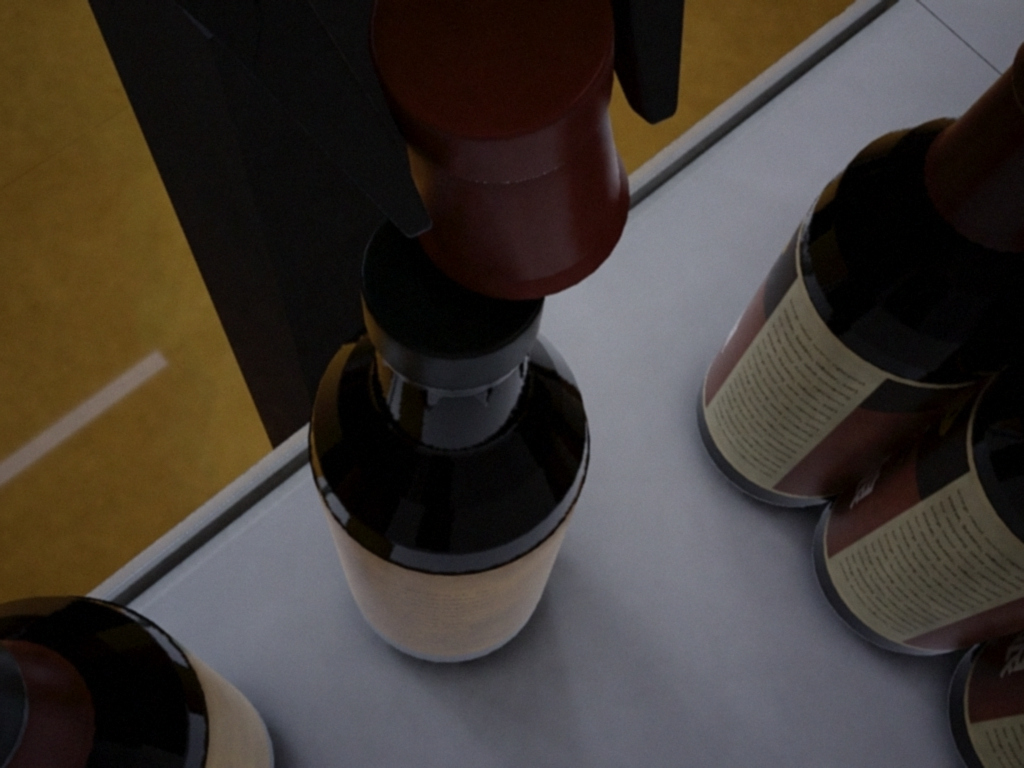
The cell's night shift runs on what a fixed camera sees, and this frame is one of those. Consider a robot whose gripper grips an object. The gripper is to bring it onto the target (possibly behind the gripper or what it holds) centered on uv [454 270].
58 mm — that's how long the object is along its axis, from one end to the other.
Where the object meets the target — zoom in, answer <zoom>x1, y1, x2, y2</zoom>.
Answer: <zoom>300, 0, 810, 510</zoom>
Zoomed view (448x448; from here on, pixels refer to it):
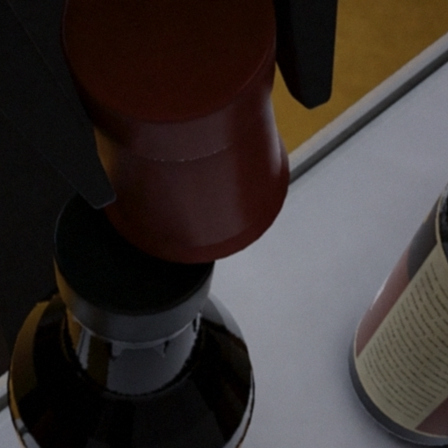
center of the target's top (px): (135, 237)
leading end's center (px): (192, 172)
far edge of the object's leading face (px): (198, 83)
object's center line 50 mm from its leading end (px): (172, 51)
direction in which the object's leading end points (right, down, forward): [0.07, 0.23, 0.97]
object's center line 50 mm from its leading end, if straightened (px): (213, 18)
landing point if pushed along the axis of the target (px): (190, 189)

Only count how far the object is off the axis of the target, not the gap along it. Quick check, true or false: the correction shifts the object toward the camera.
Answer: True

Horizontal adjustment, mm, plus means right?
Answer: -10 mm

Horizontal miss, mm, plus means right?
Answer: 10 mm

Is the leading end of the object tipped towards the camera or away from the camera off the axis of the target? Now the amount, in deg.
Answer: away, 7 degrees

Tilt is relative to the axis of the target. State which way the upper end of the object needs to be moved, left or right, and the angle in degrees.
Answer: Right, 7 degrees
